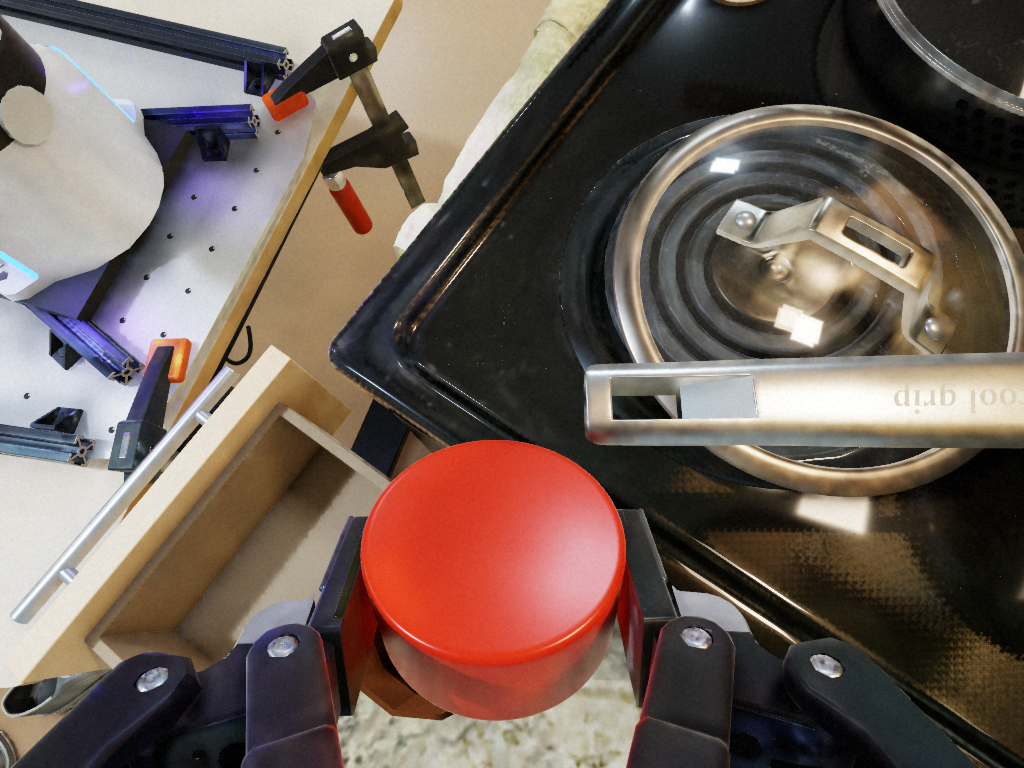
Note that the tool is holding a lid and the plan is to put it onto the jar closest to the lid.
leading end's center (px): [497, 601]
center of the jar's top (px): [427, 616]
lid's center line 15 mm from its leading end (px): [495, 568]
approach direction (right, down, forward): [0.08, 0.32, 0.95]
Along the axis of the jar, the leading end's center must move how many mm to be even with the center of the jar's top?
Unclear from nearly end-on: about 0 to 19 mm. A side view would settle it.
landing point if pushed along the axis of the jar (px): [503, 600]
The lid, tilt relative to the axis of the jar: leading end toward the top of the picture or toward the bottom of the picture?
down
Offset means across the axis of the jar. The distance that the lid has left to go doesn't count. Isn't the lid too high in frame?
Yes
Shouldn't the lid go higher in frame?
No
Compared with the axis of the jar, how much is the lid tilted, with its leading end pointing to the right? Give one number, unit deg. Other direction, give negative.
-3
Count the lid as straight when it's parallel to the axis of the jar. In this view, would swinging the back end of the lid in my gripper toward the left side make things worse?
No
